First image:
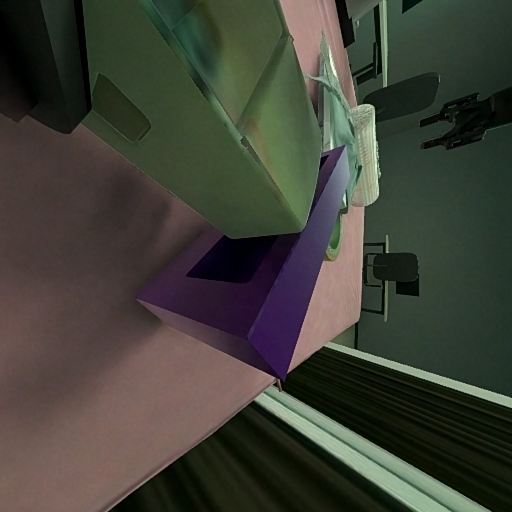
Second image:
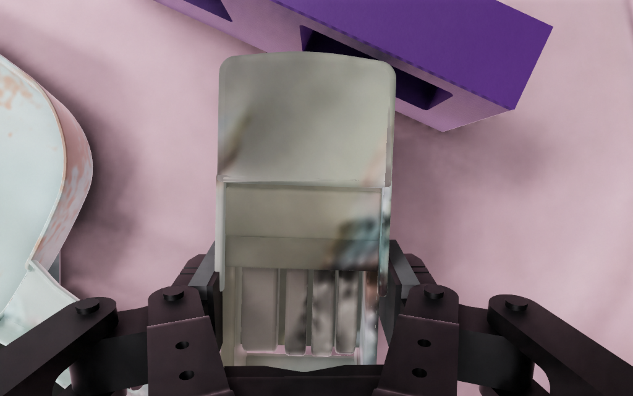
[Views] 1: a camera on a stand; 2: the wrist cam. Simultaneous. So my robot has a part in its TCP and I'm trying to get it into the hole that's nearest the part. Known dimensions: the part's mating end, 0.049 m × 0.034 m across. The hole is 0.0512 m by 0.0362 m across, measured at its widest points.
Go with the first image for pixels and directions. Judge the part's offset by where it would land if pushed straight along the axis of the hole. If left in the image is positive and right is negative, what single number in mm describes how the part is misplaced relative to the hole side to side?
-22 mm
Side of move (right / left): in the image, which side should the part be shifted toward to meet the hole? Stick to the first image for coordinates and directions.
Left
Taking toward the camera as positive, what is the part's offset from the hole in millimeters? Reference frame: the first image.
-6 mm
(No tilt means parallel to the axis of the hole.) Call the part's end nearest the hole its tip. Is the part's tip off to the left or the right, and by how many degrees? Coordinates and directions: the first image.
The right, 14°
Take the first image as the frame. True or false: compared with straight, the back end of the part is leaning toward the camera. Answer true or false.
true
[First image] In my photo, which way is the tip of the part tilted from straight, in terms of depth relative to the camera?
Away from the camera
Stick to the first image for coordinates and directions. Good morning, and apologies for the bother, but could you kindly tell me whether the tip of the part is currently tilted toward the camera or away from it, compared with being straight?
Away
